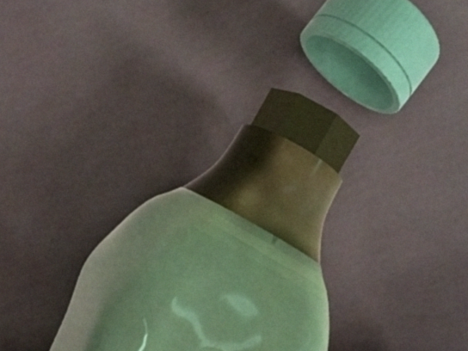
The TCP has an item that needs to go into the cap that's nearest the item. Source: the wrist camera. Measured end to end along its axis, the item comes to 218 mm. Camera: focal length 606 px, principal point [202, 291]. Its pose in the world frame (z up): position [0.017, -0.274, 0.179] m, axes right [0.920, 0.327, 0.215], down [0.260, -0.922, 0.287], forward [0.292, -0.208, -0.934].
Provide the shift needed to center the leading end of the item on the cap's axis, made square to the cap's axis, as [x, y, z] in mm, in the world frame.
[1.6, -0.6, -4.3]
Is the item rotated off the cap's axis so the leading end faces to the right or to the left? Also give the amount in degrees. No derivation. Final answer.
left, 9°
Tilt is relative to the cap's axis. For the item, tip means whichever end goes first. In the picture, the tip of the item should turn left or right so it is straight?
right
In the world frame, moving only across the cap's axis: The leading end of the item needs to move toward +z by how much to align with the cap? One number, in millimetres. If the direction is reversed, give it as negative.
-4.3
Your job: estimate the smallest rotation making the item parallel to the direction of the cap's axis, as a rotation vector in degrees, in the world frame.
[3, -1, -8]
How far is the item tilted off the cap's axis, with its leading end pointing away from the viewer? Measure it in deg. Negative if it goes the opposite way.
0
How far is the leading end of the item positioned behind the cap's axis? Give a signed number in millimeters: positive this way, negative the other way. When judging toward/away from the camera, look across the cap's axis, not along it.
-4.6
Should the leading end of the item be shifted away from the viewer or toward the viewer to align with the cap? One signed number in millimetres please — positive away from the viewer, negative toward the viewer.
4.6
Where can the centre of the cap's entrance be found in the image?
[348, 73]
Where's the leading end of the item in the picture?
[313, 116]
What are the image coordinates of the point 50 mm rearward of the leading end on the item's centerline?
[213, 293]
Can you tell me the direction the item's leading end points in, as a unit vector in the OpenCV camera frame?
[0.49, -0.87, -0.08]
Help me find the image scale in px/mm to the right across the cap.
4.0
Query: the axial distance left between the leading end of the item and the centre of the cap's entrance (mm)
14.6 mm
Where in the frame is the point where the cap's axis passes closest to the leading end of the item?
[311, 120]
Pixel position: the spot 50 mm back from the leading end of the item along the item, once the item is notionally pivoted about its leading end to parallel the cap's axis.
[188, 277]
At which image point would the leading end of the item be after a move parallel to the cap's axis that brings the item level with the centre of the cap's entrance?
[351, 67]
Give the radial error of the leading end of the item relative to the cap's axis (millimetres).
4.6 mm
